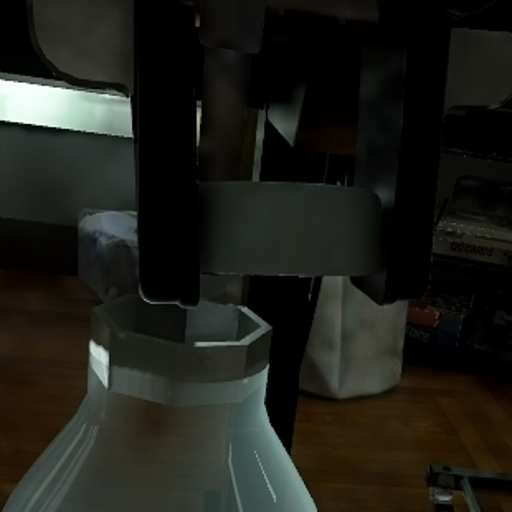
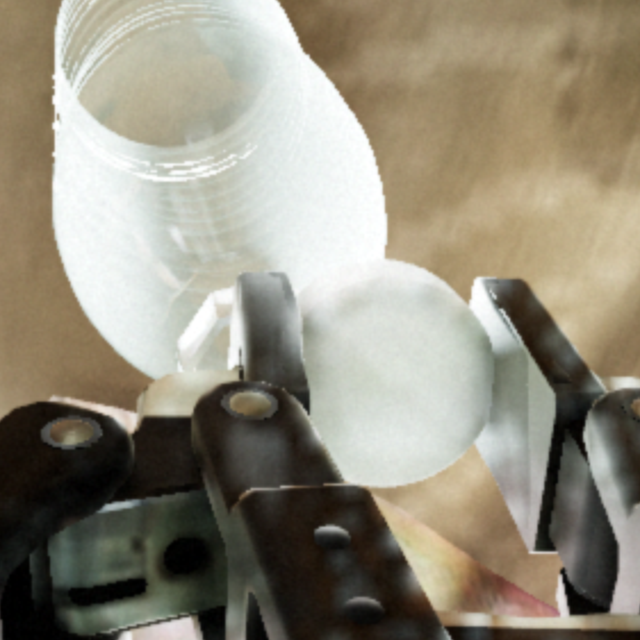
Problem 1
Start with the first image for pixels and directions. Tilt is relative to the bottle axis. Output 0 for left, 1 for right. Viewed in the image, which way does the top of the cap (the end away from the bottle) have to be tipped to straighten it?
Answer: 1
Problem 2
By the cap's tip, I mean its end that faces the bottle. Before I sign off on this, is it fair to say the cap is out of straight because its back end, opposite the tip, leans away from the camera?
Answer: Yes
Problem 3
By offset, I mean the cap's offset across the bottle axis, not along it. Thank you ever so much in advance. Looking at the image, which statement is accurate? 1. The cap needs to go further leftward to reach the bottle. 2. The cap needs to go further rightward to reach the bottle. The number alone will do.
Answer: 1
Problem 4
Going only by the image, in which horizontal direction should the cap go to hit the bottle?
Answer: Leftward
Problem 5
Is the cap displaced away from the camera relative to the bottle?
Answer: Yes
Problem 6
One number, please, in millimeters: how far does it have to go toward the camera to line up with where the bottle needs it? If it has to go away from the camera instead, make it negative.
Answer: +8.1 mm
